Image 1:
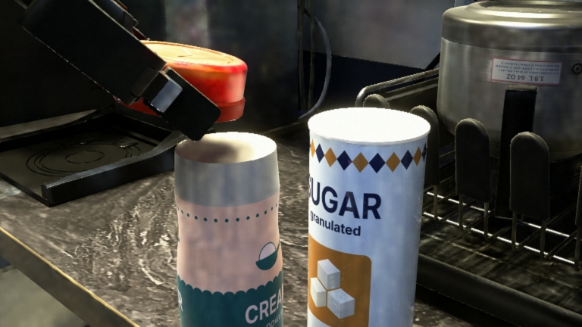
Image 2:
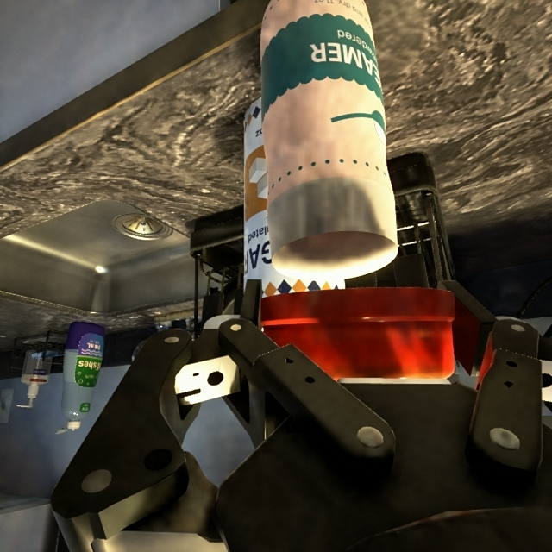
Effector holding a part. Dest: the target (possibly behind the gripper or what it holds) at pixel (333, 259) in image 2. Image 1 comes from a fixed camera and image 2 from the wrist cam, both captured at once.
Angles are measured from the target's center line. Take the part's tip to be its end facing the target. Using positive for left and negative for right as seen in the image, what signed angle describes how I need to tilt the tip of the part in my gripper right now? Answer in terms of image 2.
3°
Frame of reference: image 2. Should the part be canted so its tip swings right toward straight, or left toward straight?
Left
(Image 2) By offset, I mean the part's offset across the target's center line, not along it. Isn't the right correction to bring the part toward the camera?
No
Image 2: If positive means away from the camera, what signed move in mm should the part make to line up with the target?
+26.0 mm
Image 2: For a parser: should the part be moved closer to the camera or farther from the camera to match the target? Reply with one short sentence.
It should be moved farther from the camera.
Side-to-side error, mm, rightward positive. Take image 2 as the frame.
6.5 mm
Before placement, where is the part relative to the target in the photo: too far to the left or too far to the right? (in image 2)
It's too far to the right.
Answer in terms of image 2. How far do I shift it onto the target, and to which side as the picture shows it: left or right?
6.5 mm to the left
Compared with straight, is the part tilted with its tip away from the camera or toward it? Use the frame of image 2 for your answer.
It's tilted with its tip toward the camera.
